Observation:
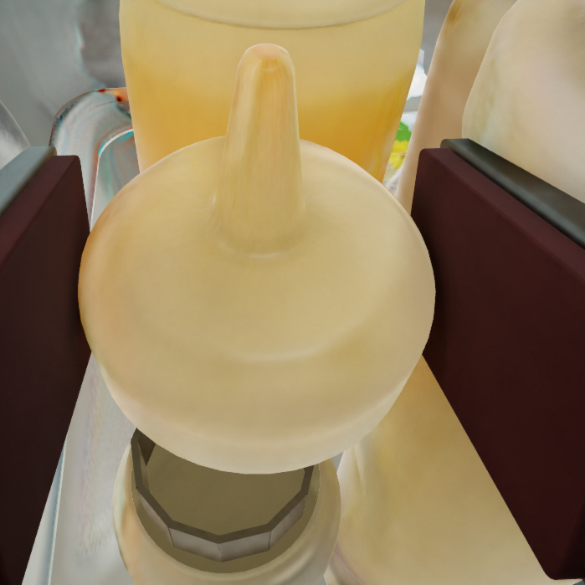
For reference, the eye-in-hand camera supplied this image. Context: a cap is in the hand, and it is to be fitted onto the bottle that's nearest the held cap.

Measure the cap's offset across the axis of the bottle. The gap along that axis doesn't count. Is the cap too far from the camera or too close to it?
Too close to the camera, by 0.9 mm.

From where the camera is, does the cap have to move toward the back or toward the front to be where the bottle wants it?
back

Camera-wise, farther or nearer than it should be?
Nearer

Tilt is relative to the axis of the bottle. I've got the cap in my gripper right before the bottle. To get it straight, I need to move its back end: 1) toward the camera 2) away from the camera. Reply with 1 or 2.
2

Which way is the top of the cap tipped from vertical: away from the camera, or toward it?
toward

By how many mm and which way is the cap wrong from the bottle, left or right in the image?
5.2 mm right
